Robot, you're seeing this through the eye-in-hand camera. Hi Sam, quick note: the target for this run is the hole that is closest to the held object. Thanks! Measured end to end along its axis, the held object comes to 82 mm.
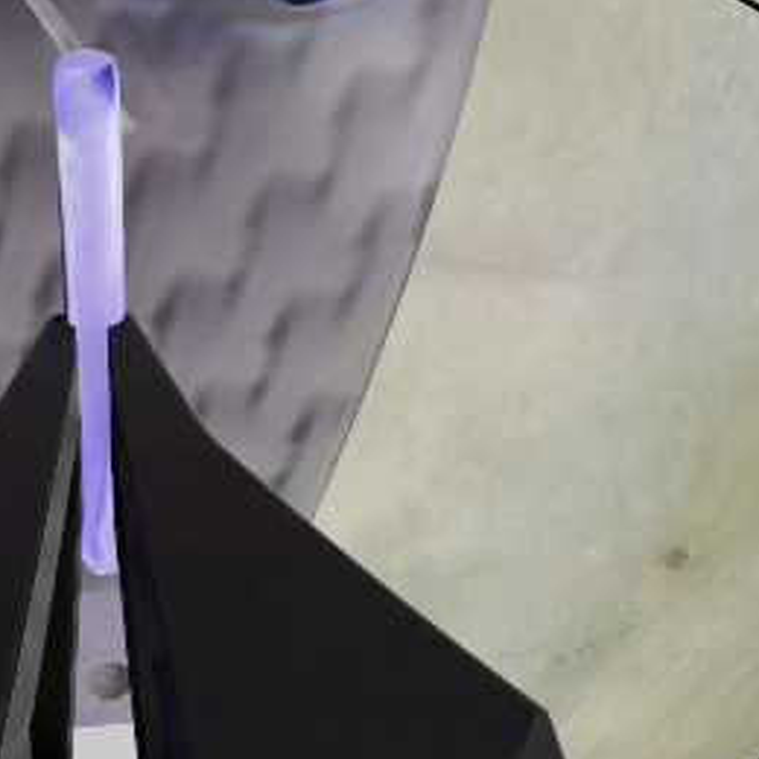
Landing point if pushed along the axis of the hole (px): (106,649)
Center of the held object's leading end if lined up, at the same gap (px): (108,598)
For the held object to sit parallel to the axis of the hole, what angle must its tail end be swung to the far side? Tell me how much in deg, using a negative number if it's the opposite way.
-4.3
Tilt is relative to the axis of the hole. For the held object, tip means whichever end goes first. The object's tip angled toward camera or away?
toward
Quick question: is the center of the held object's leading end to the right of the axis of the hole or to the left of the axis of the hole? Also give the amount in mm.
Left, 0.5 mm
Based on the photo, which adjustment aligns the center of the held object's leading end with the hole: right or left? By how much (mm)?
Right, 0.5 mm
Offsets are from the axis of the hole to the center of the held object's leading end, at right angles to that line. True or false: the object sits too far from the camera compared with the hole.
True
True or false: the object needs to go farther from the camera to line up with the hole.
False
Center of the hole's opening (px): (110,680)
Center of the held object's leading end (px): (105,563)
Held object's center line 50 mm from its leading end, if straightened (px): (100,327)
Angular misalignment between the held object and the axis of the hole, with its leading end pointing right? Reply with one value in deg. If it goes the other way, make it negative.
0.7
